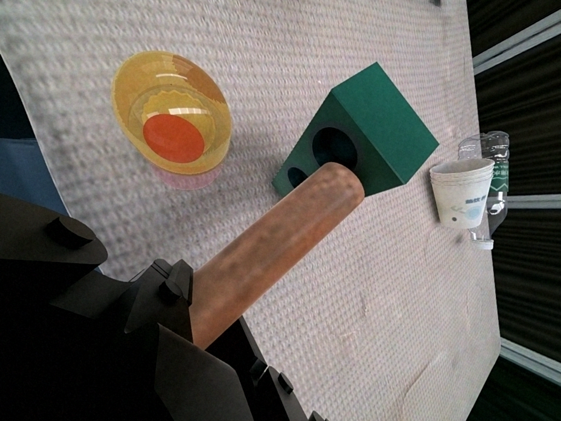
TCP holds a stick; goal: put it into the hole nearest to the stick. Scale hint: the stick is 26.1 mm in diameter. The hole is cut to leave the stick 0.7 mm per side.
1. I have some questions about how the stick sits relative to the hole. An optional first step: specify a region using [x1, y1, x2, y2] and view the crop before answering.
[180, 70, 470, 360]
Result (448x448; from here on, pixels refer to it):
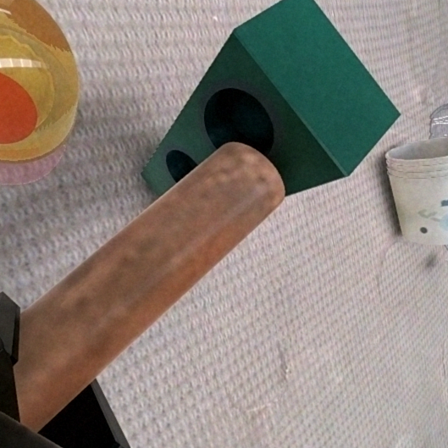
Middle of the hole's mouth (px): [235, 129]
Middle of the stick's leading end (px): [249, 175]
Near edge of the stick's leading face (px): [272, 161]
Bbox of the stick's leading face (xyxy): [219, 140, 286, 207]
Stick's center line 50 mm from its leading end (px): [129, 281]
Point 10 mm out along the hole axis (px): [216, 145]
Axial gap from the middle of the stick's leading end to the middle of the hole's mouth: 9.5 mm
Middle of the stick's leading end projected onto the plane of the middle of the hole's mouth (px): [266, 159]
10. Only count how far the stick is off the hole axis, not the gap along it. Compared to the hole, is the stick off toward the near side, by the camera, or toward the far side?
Toward the near side, 1.3 mm.
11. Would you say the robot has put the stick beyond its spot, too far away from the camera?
No
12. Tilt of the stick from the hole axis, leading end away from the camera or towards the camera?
Towards
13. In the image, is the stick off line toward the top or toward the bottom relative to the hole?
Toward the bottom
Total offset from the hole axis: 14.6 mm
